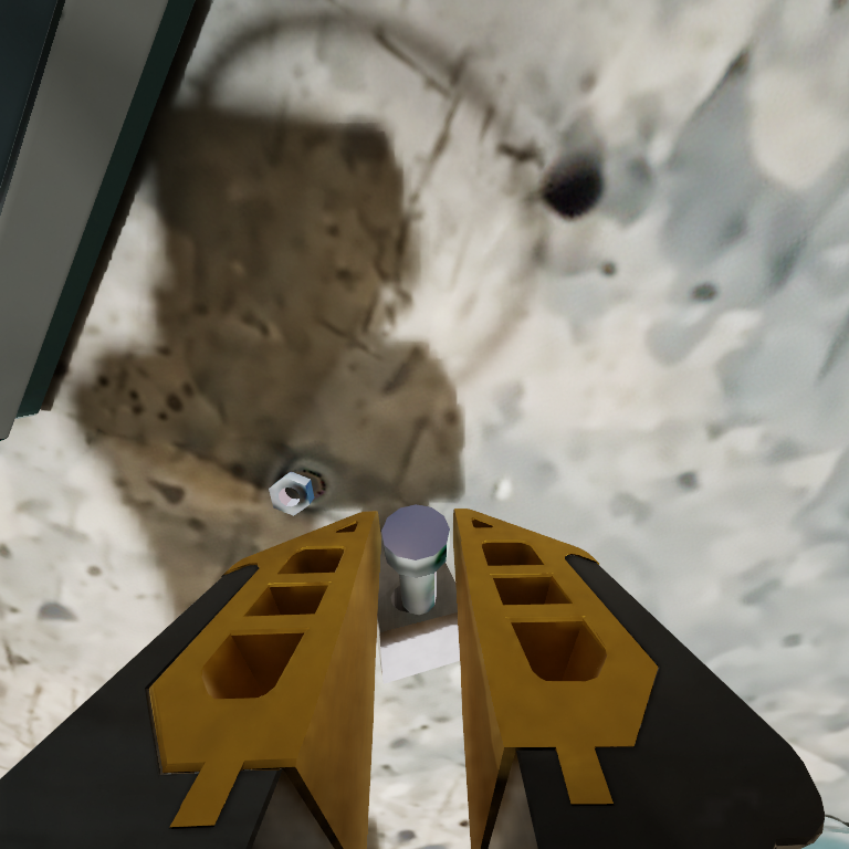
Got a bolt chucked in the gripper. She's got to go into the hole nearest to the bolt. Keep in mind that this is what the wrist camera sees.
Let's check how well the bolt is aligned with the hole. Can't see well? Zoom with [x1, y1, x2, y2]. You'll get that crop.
[320, 460, 550, 690]
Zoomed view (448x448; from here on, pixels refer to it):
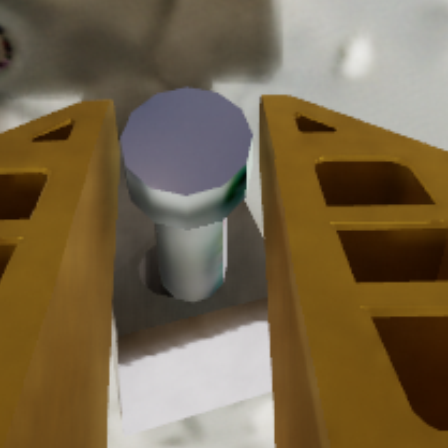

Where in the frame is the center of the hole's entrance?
[175, 266]

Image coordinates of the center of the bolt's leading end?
[192, 266]

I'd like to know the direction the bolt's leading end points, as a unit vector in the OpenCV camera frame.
[0.02, 0.85, 0.52]

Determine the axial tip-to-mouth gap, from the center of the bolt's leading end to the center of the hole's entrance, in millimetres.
5.0

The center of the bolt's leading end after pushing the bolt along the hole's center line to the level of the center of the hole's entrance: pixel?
[193, 292]

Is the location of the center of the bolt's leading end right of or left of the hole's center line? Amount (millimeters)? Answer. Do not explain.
2.9 mm right

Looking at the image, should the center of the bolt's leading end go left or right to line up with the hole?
Left

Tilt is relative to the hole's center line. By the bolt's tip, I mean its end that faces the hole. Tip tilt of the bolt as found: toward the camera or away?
As found, the tip is tilted 16.3° away from the camera.

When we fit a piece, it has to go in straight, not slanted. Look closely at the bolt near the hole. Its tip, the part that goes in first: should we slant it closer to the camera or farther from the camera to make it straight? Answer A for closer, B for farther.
A

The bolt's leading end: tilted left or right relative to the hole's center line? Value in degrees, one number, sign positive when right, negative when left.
0.6

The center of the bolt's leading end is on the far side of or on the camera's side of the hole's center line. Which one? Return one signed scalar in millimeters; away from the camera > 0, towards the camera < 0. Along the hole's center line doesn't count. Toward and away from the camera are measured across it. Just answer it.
-5.6
